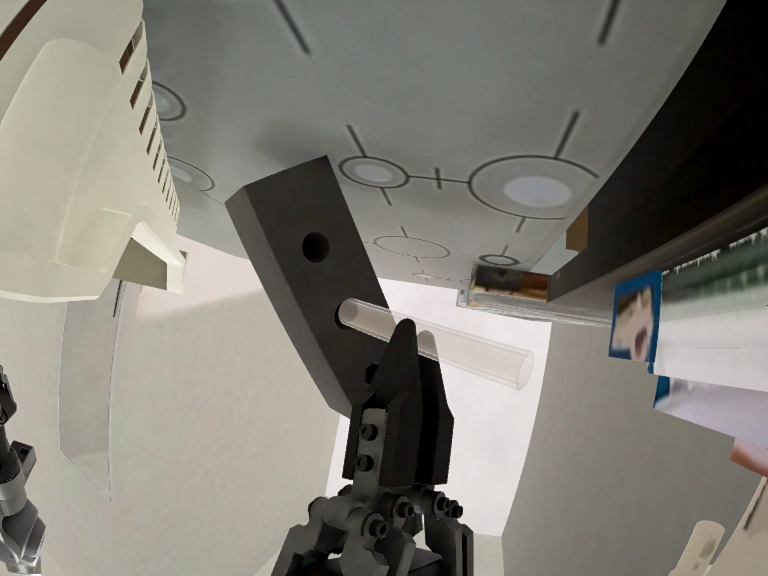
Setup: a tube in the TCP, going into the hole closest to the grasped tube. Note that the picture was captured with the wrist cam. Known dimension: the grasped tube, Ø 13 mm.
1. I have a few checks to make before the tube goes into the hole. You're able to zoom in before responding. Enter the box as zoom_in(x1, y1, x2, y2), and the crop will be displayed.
zoom_in(310, 250, 420, 360)
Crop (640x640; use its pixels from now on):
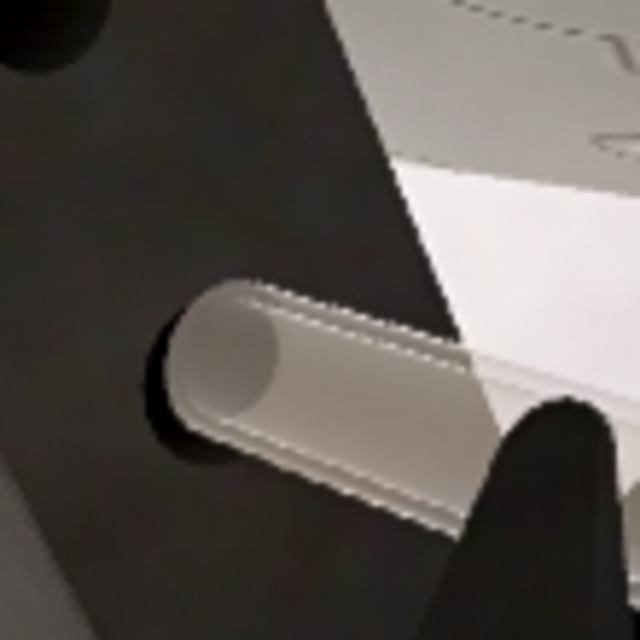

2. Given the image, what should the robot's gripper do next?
Tilt the tube's rear end 7° toward the top of the picture and 5° toward the viewer, pivoting on its leading end. Move the tube 2 mm toward the bottom of the picture. Then slide it straight in.

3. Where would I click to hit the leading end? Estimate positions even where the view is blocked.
(230, 359)

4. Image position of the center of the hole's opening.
(215, 383)

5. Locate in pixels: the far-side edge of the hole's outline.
(283, 393)

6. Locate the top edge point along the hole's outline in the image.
(228, 299)

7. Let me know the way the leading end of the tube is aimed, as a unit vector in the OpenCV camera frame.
[-0.68, -0.16, 0.72]

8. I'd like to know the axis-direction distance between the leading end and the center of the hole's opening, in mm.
2

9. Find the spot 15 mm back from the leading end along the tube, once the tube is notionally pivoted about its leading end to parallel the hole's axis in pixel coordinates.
(342, 375)

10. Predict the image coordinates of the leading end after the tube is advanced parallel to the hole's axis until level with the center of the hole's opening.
(217, 357)
